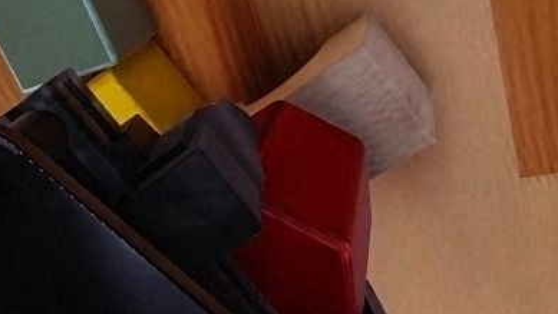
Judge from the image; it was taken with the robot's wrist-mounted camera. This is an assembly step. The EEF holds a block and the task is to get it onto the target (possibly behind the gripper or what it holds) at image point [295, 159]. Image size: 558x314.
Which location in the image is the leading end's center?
x=288, y=181
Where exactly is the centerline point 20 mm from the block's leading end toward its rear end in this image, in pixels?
x=271, y=229
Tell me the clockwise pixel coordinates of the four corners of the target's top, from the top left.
x=168, y=174, x=362, y=43, x=437, y=143, x=240, y=256
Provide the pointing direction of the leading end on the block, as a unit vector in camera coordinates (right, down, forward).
[0.18, -0.37, 0.91]
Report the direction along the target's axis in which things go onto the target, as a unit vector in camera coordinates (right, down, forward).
[0.18, -0.39, 0.91]
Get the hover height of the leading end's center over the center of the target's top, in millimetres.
8
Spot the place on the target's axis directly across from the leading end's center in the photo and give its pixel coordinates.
x=290, y=175
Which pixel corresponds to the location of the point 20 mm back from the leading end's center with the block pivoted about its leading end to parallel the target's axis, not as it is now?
x=271, y=230
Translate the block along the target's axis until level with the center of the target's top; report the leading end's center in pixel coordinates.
x=293, y=166
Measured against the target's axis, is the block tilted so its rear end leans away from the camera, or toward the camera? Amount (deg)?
1° toward
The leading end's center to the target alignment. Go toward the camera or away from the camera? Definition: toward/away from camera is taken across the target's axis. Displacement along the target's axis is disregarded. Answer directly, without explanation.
toward
